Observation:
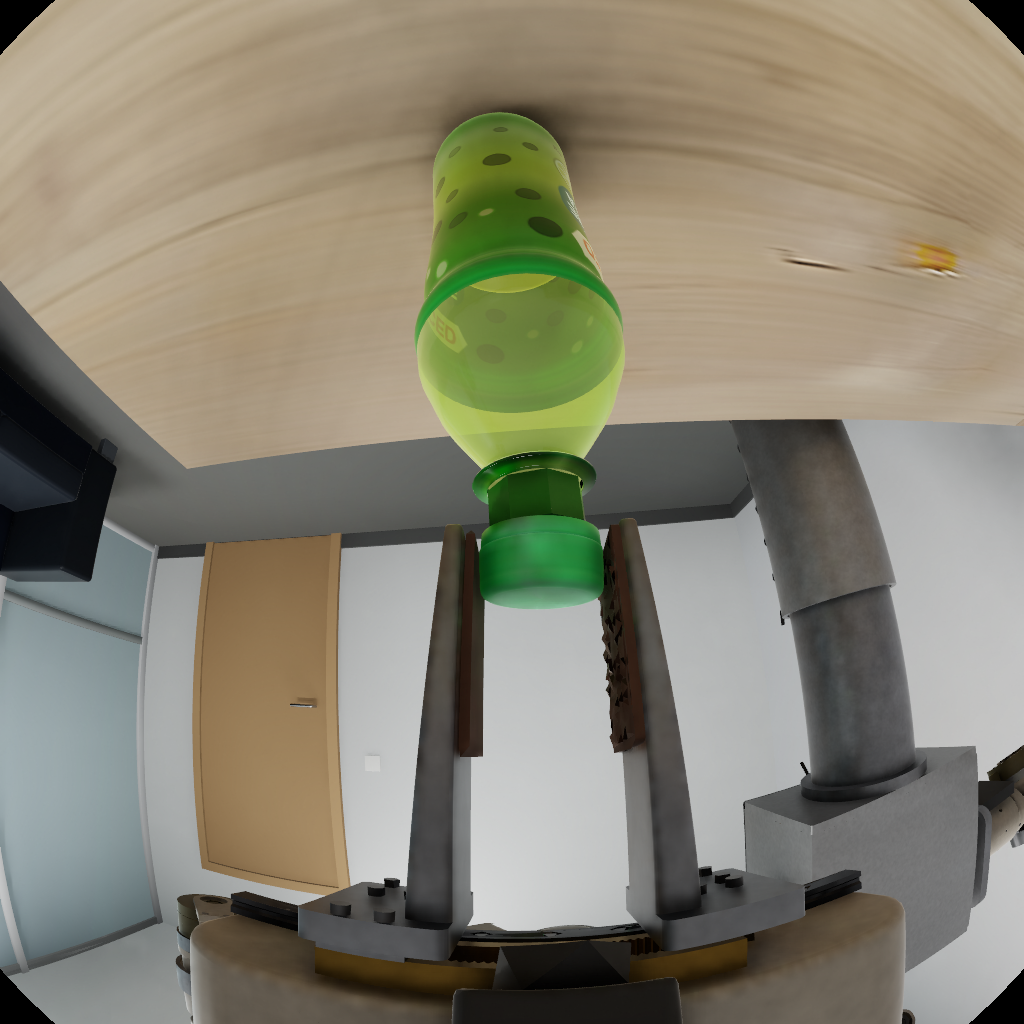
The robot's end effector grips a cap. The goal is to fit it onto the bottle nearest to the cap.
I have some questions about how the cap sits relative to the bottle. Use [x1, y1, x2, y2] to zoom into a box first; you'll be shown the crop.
[420, 470, 610, 660]
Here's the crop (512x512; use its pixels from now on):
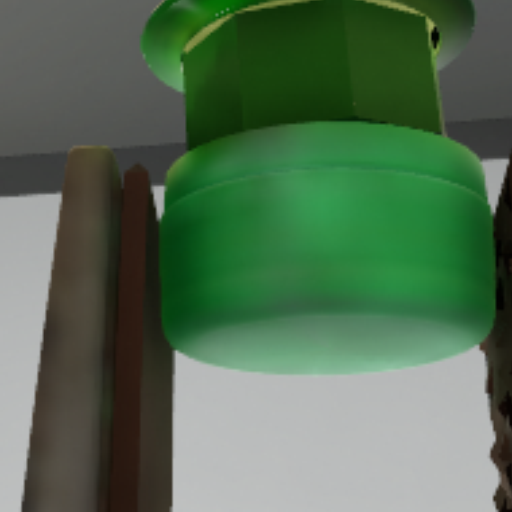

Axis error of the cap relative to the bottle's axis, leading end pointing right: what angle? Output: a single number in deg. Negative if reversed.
4

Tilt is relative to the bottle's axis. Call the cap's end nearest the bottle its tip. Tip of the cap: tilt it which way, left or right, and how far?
4° to the left

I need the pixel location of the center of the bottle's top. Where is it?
(322,170)

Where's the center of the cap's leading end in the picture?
(324,182)

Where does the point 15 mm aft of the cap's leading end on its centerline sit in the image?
(329,343)

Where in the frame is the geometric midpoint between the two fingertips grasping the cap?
(325,223)

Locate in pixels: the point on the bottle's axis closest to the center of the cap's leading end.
(324,184)

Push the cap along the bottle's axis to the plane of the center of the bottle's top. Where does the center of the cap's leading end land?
(323,168)

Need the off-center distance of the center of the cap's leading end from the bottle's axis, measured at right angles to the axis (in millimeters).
0.5 mm
